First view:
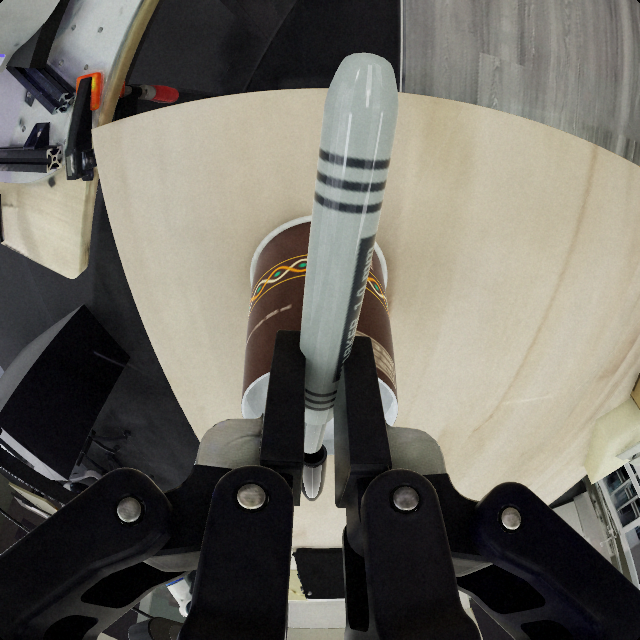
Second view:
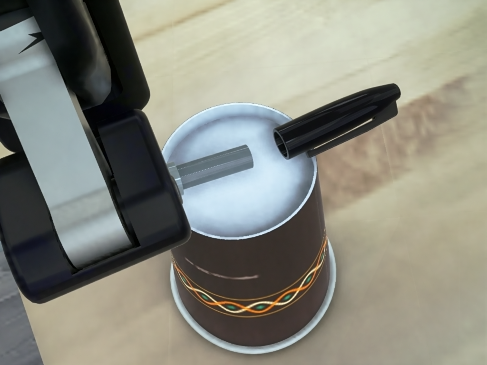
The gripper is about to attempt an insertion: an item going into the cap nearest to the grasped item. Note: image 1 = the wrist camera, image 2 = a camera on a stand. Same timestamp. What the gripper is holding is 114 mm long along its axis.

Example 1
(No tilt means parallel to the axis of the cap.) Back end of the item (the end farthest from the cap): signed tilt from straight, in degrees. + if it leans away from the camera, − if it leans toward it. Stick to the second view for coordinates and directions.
-4°
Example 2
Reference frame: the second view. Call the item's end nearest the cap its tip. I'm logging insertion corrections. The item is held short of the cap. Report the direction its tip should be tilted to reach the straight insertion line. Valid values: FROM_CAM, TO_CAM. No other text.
TO_CAM
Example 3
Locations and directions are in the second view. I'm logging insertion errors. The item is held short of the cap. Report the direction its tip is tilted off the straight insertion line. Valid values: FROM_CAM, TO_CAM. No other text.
FROM_CAM
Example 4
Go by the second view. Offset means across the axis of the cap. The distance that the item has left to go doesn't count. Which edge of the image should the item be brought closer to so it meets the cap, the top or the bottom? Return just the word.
bottom
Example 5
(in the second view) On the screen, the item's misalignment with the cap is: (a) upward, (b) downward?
(a) upward
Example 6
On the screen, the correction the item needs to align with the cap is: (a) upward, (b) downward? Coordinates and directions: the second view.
(b) downward
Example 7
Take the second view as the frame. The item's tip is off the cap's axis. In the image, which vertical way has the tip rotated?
Down
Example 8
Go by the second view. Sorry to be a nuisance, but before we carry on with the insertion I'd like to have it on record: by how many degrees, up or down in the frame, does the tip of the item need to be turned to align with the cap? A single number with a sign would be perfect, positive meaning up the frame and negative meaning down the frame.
+7°
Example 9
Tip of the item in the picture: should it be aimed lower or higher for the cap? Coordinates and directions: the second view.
higher
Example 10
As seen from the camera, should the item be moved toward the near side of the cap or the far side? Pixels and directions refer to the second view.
far
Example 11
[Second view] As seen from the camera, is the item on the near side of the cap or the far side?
near
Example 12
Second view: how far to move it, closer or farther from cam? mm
farther, 3 mm
